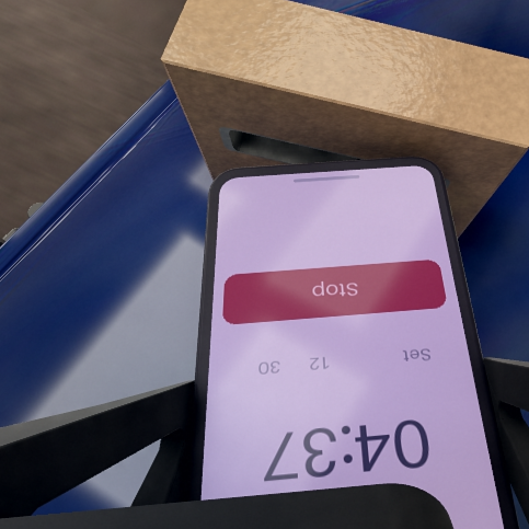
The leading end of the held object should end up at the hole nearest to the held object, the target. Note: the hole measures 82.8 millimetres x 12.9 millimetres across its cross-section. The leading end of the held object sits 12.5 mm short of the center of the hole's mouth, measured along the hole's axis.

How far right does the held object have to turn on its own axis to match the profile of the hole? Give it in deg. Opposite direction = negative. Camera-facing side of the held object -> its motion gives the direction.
6

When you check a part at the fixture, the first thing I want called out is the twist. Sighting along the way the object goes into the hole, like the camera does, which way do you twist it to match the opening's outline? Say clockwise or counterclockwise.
clockwise

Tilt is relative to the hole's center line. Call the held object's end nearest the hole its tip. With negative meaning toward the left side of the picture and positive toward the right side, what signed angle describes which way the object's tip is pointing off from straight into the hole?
-14°

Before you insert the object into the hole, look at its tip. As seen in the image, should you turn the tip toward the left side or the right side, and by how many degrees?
The right side, 14 degrees

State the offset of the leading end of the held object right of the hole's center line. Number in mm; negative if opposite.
-3

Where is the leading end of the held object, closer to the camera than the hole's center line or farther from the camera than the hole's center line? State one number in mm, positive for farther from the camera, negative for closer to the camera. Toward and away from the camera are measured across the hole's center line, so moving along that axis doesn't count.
-14

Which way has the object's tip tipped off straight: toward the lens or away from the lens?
Away from the lens, by 9°.

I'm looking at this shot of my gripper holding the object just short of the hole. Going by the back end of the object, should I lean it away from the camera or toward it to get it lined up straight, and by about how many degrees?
Away from the camera, 9°
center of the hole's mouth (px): (335, 163)
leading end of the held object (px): (326, 168)
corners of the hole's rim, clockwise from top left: (227, 128), (442, 178), (433, 195), (233, 150)
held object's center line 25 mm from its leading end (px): (330, 228)
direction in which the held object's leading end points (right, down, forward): [-0.09, -0.91, 0.40]
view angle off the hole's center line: 55°
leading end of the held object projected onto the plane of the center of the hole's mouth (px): (334, 138)
